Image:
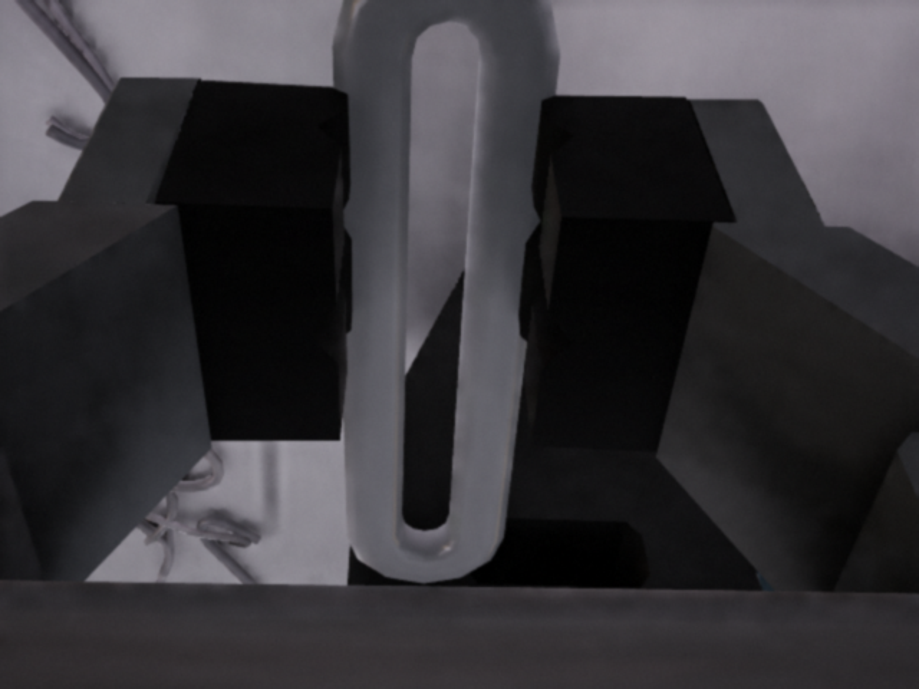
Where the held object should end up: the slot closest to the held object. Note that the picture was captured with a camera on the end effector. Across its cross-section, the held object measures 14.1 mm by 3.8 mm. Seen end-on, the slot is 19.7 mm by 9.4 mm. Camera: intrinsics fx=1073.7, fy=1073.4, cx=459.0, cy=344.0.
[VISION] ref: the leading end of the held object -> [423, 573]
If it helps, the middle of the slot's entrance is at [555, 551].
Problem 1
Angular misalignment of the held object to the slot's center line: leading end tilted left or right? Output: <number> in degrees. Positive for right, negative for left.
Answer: +1
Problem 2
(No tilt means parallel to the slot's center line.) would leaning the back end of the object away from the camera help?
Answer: yes
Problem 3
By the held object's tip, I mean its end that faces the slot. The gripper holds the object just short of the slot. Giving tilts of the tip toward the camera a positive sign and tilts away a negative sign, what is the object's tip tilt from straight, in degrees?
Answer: -4°
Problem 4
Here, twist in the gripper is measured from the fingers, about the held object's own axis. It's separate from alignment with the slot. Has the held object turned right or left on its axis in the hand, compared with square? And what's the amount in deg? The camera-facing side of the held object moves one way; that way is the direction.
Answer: 1° right
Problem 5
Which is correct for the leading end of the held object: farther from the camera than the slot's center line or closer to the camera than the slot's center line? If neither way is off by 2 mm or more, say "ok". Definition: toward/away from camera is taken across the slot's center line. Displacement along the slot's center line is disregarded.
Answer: Closer
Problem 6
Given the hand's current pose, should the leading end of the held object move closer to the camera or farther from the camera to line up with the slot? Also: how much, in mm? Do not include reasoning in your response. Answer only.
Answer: 12 mm farther
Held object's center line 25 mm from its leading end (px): [432, 378]
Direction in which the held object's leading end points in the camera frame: [-0.05, 0.76, 0.65]
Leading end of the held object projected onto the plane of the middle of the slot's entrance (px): [419, 621]
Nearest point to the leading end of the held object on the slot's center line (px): [563, 505]
